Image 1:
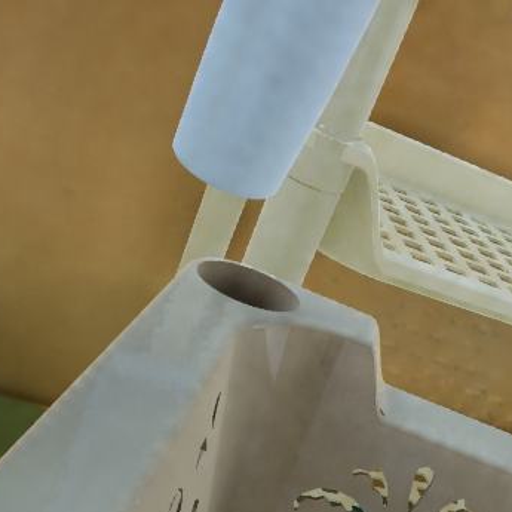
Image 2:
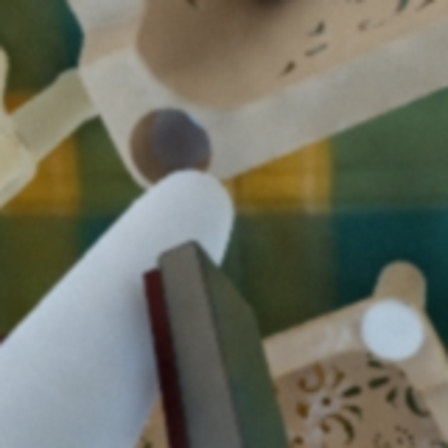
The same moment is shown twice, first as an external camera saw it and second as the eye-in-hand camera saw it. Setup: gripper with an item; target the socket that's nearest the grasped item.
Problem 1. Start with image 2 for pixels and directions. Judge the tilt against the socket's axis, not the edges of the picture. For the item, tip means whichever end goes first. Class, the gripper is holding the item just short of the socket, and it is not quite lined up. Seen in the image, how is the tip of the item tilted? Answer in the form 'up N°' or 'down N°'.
down 9°
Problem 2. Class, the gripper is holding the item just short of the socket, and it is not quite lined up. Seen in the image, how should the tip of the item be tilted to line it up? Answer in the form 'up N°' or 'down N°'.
up 9°
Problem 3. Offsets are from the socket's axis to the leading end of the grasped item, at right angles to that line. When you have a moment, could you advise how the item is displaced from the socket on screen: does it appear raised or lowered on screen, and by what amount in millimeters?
Lowered, 5 mm
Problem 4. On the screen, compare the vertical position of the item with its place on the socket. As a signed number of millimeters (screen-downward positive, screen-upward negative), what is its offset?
+5 mm
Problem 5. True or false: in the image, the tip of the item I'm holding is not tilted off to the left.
False
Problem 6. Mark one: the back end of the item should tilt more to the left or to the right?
left
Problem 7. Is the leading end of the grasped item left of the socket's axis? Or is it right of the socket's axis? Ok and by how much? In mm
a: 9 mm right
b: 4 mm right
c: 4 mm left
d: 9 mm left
a
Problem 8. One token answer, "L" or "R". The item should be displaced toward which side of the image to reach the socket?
L
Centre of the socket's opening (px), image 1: (249, 286)
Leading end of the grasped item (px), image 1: (225, 168)
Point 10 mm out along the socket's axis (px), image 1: (272, 228)
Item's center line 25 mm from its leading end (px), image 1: (300, 4)
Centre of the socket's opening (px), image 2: (170, 149)
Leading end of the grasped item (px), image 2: (191, 212)
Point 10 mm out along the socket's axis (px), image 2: (154, 167)
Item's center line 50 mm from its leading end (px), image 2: (129, 303)
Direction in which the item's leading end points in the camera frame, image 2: [0.12, -0.01, 0.99]
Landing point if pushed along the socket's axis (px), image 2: (214, 178)
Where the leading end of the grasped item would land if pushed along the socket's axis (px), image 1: (186, 273)
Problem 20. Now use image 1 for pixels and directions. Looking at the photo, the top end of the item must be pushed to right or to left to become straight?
left
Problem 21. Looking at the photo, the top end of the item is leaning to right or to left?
right
